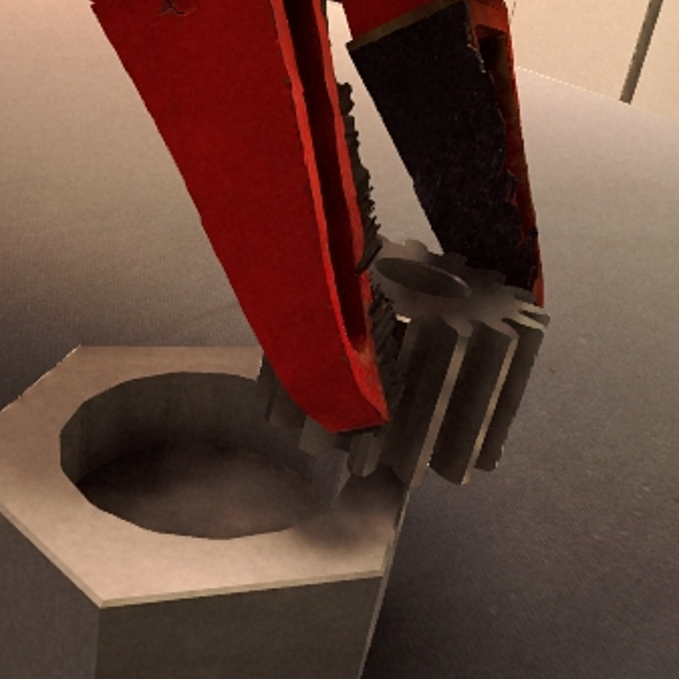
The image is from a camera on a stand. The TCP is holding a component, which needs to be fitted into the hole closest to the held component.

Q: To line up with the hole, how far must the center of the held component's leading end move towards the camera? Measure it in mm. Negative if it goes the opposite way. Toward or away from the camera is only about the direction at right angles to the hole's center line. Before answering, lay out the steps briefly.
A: Lower end at [381, 415], hole at [212, 444]
Gap along the axis ≈ 4.2 mm
Pushed straight in, it lands at [376, 436]
Its miss has a component of 33.2 px further from the camera
Scale that way ≈ 3.51 px/mm
Offset = 33.2 / 3.51 = 9.5 mm
So: +9.5

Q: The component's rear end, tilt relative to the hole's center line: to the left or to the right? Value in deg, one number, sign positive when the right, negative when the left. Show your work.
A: Lower end at [381, 415]
20 mm back along its center line: [414, 307]
If it were straight, that would be at [405, 310]
The difference has a component of 9.3 px to the right
At about 6.29 px/mm, that's 9.3 / 6.29 = 1.5 mm
Its rear end leans asin(1.5 / 20) = 4° that way, so its lower end points to the left
So: +4

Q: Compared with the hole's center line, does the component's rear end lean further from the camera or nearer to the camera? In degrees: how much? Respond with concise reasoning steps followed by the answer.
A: If it were straight, the component would be seen about 58° from end-on
It's seen about 64° from end-on
Its rear end leans 64 - 58 = 6° further from the camera, so its lower end points nearer to the camera
So: further, 6°

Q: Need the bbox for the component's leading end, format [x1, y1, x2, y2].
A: [255, 357, 500, 488]

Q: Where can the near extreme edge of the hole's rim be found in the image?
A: [181, 537]
